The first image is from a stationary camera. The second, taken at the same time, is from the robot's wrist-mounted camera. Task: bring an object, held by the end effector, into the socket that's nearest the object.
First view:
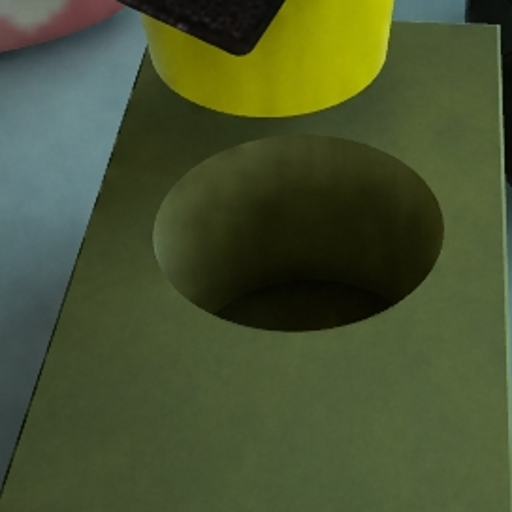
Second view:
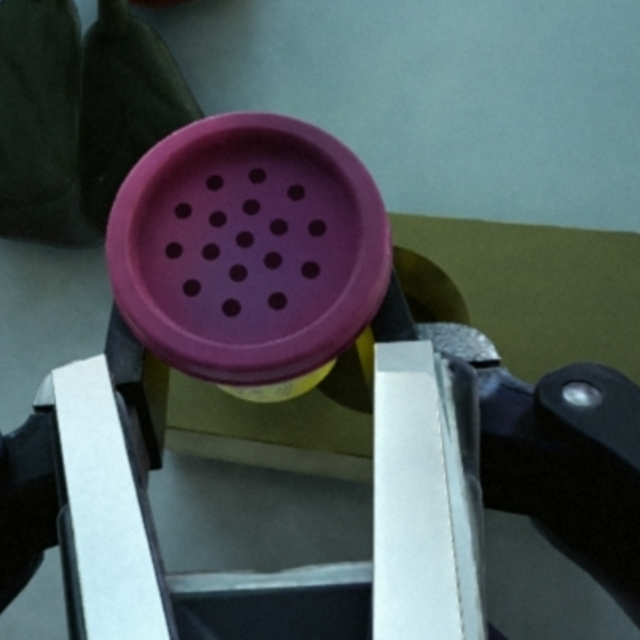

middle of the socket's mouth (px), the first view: (299, 225)
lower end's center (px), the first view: (269, 46)
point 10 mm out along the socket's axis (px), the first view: (296, 172)
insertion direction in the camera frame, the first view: [-0.02, 0.65, 0.76]
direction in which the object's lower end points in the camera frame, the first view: [-0.04, 0.64, 0.76]
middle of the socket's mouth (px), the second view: (378, 325)
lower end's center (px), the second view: (265, 324)
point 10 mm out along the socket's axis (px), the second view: (380, 313)
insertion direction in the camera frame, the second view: [0.17, 0.42, 0.89]
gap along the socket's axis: 0.0132 m
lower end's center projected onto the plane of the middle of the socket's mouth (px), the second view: (268, 339)
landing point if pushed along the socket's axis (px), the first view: (275, 116)
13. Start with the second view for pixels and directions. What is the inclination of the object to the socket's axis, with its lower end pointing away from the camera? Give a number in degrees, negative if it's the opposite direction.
-1
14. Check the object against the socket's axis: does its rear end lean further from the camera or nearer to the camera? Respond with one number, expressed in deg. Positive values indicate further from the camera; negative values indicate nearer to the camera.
1
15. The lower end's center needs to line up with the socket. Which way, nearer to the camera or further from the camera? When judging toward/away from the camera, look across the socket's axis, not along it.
further
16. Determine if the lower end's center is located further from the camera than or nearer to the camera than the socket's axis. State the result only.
nearer
